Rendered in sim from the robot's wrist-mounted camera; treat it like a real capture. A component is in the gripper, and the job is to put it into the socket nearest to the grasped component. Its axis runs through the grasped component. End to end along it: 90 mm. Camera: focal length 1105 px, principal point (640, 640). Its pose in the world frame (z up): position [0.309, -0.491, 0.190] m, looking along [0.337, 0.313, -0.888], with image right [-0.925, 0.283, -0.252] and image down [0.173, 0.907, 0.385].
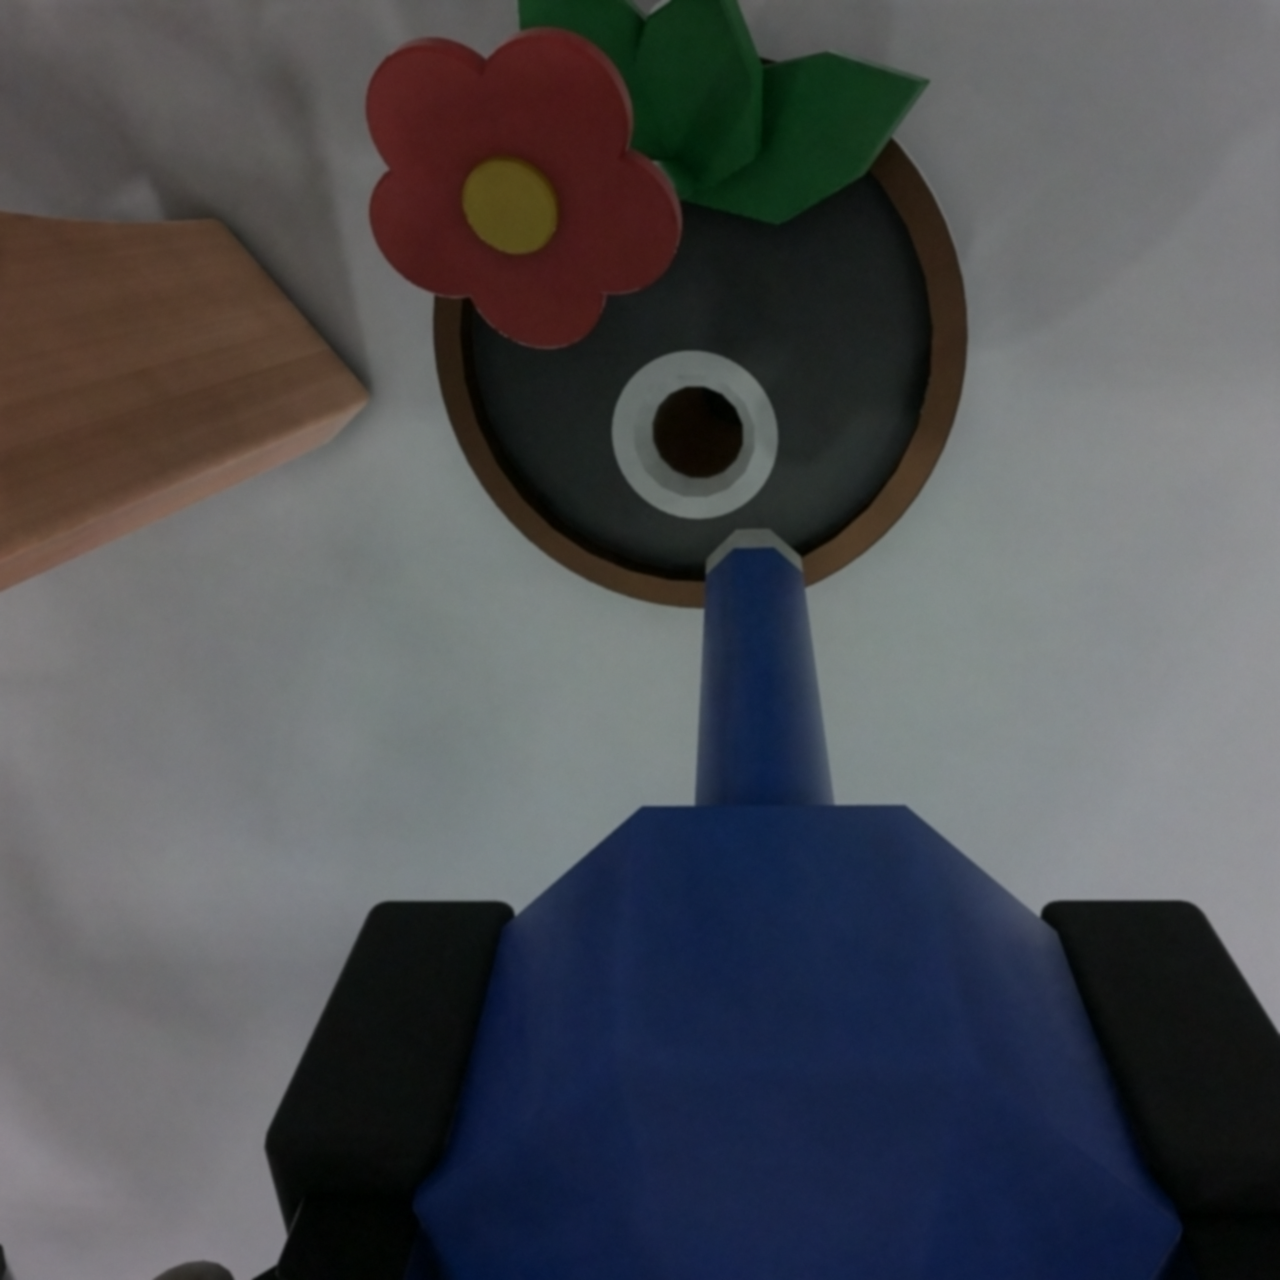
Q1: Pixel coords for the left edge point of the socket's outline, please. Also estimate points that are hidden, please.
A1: (637, 433)

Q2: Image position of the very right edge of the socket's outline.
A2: (750, 440)

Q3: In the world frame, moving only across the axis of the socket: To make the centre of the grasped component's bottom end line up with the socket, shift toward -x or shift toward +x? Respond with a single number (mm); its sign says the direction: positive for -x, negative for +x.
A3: -9.4

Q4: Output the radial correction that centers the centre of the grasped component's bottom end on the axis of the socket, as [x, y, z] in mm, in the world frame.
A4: [9.4, -11.0, 0.0]

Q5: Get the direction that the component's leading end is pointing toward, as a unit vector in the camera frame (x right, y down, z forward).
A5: [0.07, -0.47, 0.88]

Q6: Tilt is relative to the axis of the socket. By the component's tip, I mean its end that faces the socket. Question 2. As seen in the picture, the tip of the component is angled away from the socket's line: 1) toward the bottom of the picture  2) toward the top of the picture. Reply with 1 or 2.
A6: 2

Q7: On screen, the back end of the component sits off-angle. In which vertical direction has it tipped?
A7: Down

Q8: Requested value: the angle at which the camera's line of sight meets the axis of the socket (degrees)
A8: 17

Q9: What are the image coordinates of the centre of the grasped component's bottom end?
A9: (753, 564)

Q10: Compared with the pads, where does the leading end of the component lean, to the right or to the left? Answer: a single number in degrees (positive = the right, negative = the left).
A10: 0

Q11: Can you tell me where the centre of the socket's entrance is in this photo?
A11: (693, 437)

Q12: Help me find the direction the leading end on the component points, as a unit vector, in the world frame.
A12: [0.15, -0.13, -0.98]

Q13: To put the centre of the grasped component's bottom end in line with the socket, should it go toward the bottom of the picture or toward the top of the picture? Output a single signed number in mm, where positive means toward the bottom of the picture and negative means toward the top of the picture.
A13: -7.8

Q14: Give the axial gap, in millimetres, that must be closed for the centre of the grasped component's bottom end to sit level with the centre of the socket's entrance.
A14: 25.3 mm

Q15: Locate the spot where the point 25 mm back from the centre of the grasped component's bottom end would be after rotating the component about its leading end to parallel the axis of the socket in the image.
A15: (708, 654)

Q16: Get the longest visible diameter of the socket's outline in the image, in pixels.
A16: 116

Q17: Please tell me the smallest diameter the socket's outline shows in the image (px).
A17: 111

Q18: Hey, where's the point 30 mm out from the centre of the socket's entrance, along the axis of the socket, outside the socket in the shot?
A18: (634, 499)

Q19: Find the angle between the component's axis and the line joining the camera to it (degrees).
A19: 24

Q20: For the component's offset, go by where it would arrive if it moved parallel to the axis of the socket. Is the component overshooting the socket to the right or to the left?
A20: right

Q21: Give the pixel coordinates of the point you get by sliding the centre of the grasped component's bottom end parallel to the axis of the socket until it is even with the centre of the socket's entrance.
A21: (784, 501)
